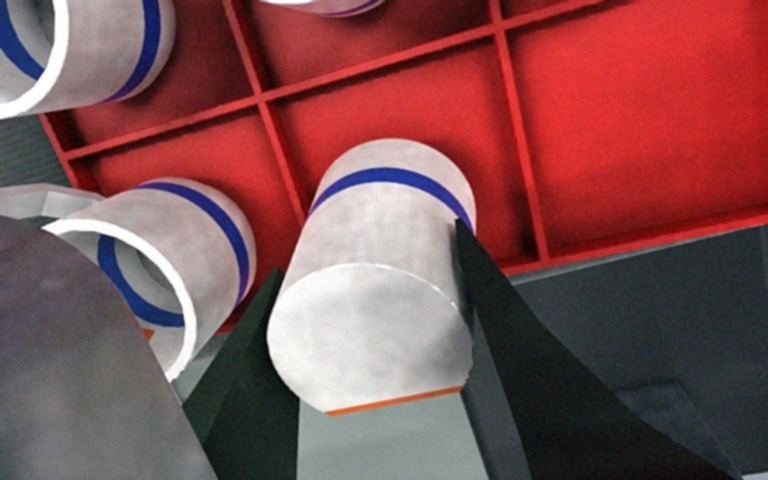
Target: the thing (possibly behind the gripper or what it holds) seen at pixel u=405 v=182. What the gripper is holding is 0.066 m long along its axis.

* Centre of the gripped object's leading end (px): (394,216)
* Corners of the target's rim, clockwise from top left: (264,100), (495,31), (541,261), (334,303)
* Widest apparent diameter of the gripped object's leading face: 161 px
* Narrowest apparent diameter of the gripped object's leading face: 144 px
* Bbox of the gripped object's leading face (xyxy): [315, 138, 475, 283]
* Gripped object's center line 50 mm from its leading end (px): (377,308)
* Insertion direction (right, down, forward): [0.12, -0.34, 0.93]
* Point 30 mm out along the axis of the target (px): (396,208)
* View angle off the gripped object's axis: 26°
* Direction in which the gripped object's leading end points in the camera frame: [0.10, -0.48, 0.87]
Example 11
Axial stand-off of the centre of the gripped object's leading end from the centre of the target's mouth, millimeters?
Unclear when looking along the axis: roughly 0 to 16 mm. A look from the side would help.
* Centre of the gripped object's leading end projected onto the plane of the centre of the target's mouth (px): (397,208)
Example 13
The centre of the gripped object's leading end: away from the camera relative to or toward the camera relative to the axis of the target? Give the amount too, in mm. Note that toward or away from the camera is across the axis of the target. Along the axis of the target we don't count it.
Away, 9 mm
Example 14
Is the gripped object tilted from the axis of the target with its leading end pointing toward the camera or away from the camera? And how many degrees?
Toward, 8°
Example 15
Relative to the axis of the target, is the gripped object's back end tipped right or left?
Right
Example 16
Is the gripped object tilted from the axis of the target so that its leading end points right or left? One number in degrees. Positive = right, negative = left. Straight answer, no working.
-4
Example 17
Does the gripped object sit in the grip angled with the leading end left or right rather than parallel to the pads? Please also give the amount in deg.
0°
